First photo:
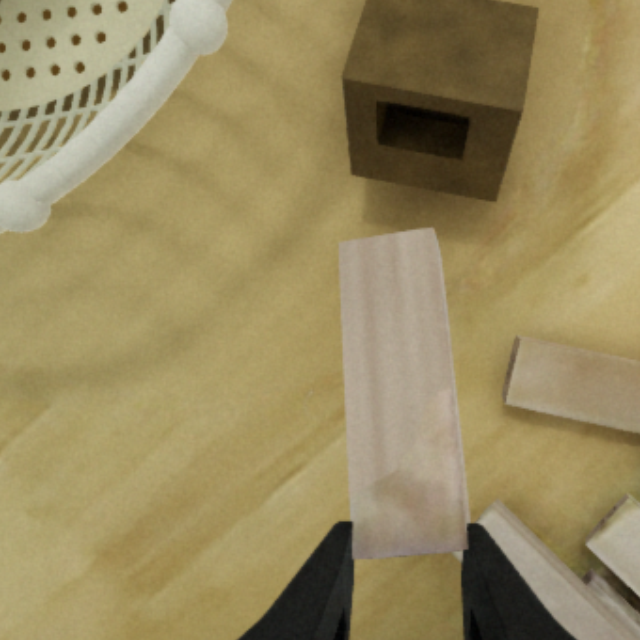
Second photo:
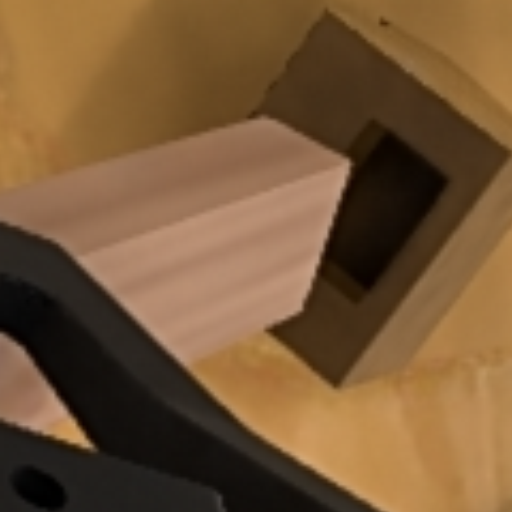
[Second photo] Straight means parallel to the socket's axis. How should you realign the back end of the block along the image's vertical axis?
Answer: Tilt it up

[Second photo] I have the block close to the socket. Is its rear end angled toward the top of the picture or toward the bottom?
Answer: Bottom

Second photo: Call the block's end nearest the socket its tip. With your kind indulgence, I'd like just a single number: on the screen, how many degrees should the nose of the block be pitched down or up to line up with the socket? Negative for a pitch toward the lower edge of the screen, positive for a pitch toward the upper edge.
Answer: -10°

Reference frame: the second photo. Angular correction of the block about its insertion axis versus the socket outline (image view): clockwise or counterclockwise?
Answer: clockwise

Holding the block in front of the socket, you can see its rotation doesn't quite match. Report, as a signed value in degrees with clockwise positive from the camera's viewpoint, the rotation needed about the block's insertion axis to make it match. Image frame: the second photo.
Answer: +12 degrees

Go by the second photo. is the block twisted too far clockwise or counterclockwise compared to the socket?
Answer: counterclockwise

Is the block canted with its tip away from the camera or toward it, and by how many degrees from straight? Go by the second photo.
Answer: Tip toward the camera, 12°

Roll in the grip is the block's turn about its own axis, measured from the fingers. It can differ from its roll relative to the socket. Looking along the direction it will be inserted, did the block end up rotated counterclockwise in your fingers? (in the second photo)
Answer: Yes

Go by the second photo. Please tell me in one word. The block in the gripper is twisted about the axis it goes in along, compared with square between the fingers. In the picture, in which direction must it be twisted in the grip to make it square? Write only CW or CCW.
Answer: CW
